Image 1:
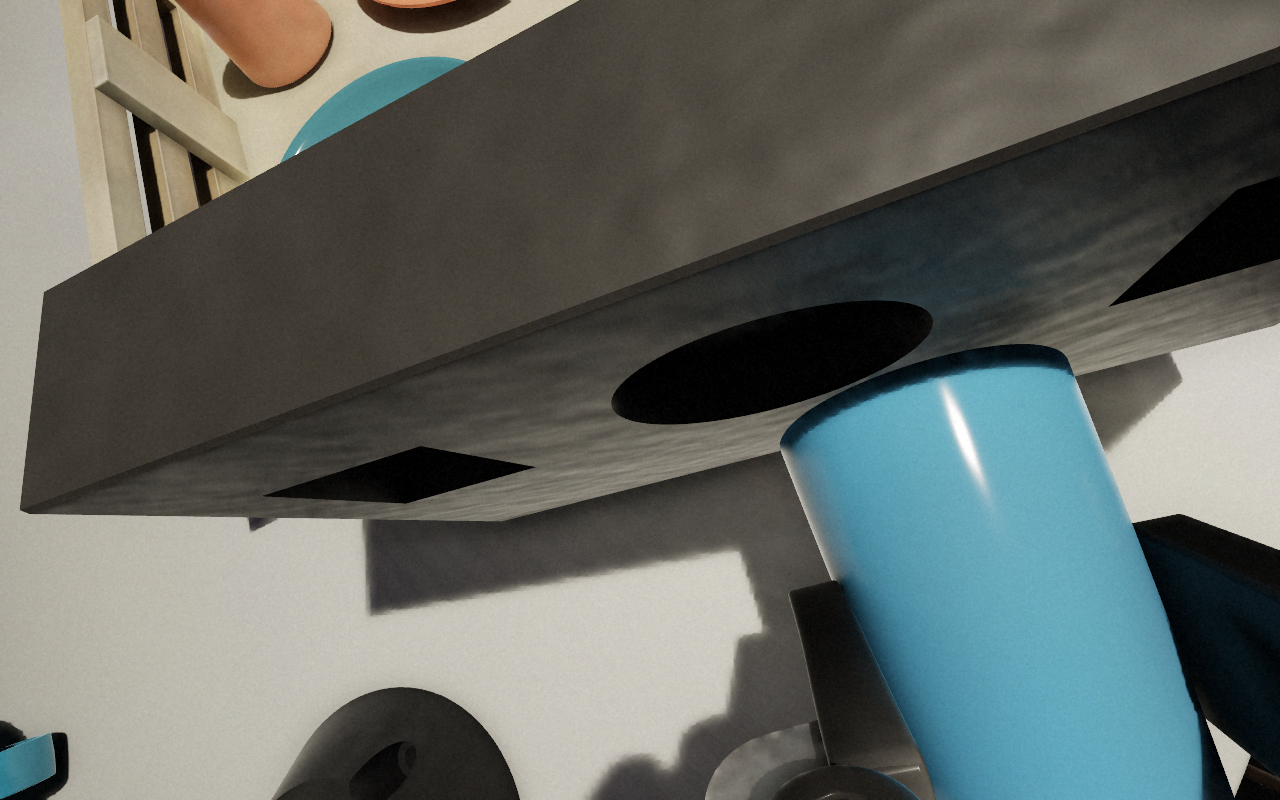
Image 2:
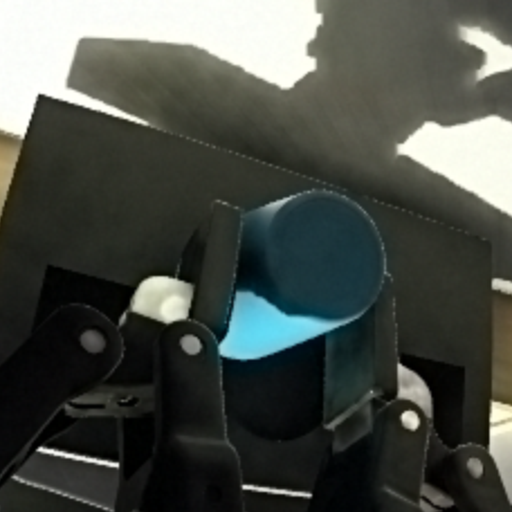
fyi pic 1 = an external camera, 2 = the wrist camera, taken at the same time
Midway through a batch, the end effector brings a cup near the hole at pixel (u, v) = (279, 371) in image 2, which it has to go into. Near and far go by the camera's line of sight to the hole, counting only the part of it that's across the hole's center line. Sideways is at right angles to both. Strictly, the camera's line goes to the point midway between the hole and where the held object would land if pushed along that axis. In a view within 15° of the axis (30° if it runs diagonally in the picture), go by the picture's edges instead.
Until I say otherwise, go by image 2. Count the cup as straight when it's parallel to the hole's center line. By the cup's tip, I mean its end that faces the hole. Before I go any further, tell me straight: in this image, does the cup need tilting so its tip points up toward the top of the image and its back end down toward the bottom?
No
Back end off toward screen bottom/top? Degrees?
Toward screen bottom, 5.3°
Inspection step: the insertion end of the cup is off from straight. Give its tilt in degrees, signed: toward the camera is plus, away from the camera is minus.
-5.5°
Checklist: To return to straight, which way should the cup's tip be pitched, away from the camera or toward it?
The tip should be pitched 5.5° toward the camera.
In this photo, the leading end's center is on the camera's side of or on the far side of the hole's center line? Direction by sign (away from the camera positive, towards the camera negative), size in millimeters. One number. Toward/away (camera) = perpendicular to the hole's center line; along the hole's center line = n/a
-3.0
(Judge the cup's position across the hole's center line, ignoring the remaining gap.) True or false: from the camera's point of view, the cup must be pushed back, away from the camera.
True
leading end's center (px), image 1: [911, 411]
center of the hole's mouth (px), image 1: [765, 376]
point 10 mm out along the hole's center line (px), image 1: [785, 448]
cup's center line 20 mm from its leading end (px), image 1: [963, 542]
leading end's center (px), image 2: [242, 289]
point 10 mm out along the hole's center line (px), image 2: [295, 366]
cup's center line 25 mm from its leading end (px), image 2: [276, 276]
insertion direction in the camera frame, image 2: [-0.31, 0.33, 0.89]
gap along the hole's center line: 6.3 mm
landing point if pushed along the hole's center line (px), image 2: [234, 294]
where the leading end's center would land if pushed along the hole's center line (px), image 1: [898, 373]
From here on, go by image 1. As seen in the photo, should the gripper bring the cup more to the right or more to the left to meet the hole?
It should bring it more to the left.
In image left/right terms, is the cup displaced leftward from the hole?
No
